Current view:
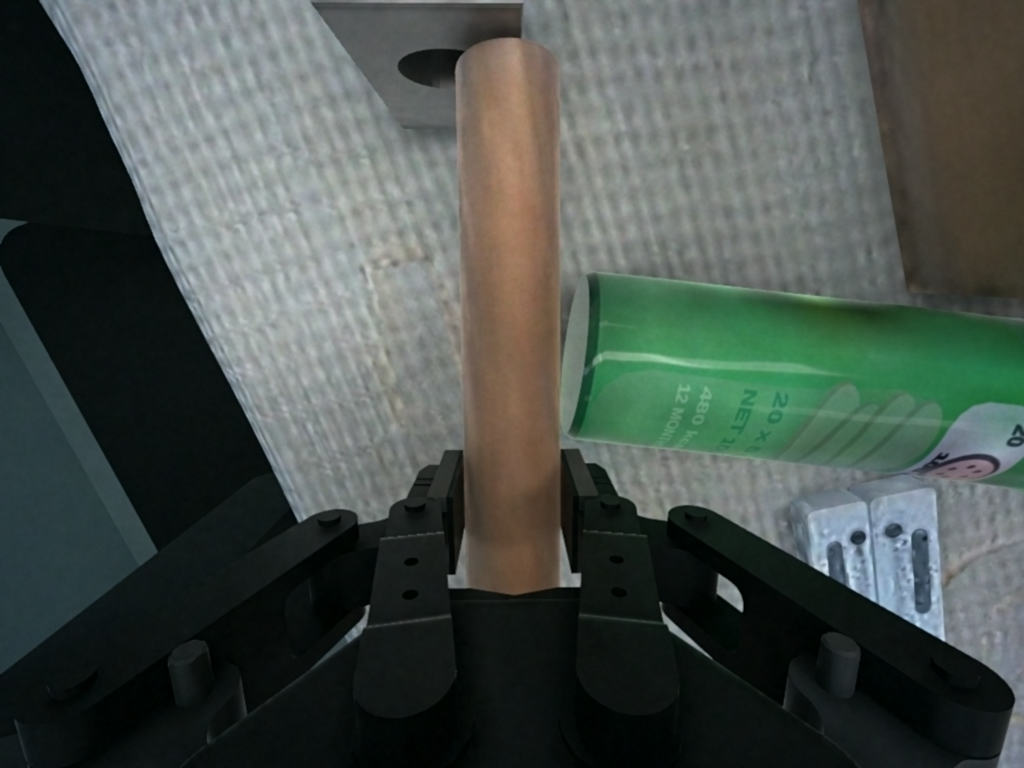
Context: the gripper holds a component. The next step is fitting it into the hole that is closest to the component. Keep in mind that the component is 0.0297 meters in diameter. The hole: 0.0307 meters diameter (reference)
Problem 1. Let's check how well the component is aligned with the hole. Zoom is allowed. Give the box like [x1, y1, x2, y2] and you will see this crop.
[220, 0, 730, 510]
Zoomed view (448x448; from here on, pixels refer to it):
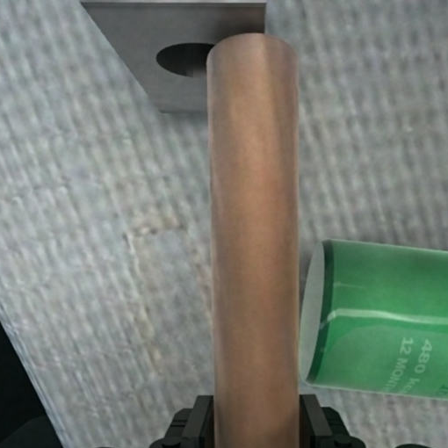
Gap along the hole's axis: 3 mm
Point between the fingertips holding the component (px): (256, 426)
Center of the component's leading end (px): (252, 57)

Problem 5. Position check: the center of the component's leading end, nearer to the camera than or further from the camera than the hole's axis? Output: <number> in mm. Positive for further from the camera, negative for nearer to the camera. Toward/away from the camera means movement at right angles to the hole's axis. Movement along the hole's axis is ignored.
-13

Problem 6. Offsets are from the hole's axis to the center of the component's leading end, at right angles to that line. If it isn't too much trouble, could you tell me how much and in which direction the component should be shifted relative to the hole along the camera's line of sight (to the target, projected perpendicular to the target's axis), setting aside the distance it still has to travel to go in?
13 mm away from the camera
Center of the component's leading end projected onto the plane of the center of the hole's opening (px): (252, 46)
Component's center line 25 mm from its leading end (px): (253, 137)

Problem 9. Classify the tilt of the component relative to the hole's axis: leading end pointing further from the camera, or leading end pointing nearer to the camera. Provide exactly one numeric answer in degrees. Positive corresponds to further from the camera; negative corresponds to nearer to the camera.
7

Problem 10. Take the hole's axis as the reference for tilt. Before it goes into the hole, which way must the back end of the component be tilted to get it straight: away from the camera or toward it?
The back end must be tilted 7° away from the camera.

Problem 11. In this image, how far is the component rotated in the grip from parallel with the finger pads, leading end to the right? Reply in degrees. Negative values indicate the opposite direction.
0
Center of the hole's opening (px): (200, 62)
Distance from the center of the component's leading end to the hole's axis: 22 mm
